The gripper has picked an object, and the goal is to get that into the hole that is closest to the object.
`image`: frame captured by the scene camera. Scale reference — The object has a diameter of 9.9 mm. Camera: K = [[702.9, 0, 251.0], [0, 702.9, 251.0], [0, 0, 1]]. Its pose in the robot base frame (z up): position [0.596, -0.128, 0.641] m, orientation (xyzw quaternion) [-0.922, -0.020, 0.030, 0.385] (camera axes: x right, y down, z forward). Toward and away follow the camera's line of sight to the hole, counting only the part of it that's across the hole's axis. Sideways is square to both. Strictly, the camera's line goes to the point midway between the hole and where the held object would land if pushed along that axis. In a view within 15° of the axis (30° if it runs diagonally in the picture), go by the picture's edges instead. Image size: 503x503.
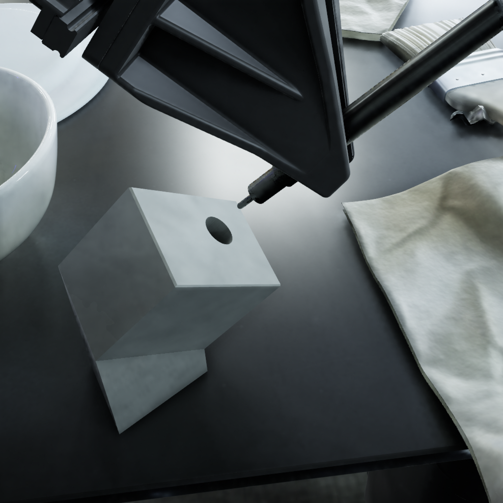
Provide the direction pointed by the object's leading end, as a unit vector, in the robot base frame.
[-0.71, 0.03, -0.70]
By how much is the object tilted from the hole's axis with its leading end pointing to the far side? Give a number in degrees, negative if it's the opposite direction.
5
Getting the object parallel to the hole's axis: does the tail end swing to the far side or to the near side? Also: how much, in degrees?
Far side, 5 deg
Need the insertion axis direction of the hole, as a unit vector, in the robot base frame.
[-0.67, -0.09, -0.73]
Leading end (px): (238, 207)
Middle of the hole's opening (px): (219, 230)
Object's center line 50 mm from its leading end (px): (346, 126)
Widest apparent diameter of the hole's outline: 34 px
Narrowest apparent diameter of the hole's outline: 18 px
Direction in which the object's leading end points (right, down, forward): [-0.68, 0.47, 0.56]
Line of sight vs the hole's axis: 59 deg
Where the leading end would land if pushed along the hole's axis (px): (215, 228)
